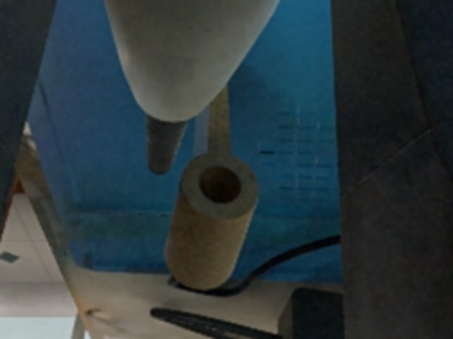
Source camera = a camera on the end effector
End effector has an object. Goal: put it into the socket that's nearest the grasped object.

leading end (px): (159, 163)
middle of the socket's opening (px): (220, 184)
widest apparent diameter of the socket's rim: 44 px
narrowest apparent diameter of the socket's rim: 37 px
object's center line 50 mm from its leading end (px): (175, 64)
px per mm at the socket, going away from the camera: 3.2
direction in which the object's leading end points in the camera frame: [-0.09, 0.60, 0.79]
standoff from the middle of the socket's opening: 0.82 cm
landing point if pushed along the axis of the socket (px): (156, 181)
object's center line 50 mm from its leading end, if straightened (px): (184, 28)

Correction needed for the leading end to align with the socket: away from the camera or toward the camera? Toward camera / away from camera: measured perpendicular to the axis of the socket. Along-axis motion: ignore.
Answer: away

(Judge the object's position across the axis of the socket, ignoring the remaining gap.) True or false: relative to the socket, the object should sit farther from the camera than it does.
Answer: True

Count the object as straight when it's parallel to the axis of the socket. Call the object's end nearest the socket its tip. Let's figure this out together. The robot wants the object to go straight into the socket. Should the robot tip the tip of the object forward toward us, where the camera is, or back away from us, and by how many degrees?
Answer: Forward toward us, 11 degrees.
